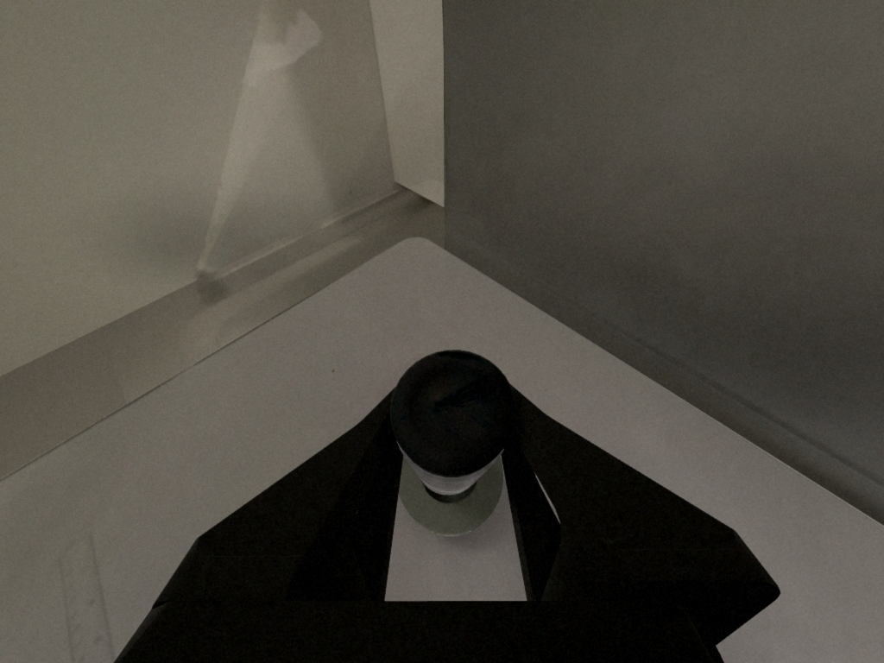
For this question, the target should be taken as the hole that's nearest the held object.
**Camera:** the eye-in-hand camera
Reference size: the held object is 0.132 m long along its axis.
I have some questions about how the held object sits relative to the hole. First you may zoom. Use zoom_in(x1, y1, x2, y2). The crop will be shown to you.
zoom_in(330, 280, 600, 550)
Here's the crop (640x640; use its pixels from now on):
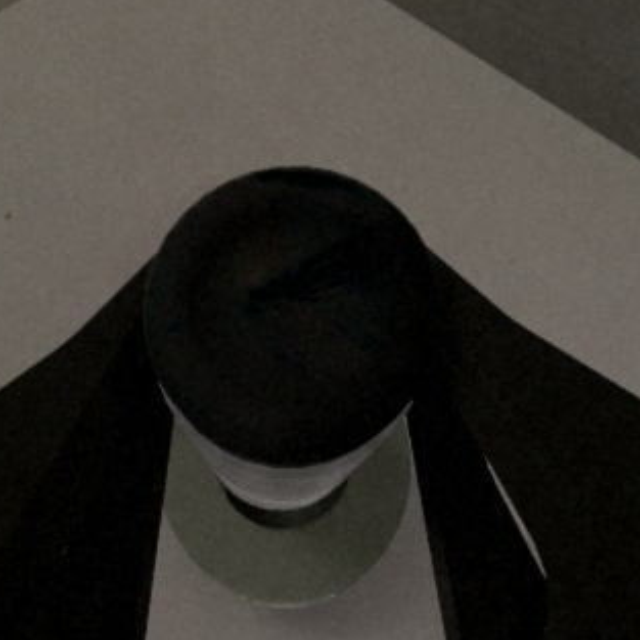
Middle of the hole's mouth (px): (283, 451)
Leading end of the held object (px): (281, 425)
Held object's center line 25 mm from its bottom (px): (277, 413)
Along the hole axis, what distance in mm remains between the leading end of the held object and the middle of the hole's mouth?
Unclear from nearly end-on: probably 14 to 40 mm. A look from the side would settle it.
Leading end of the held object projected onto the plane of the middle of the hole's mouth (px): (283, 452)
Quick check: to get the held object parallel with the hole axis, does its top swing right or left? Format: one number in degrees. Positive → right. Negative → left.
+1
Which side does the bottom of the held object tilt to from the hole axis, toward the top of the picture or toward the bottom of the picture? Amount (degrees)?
6° up
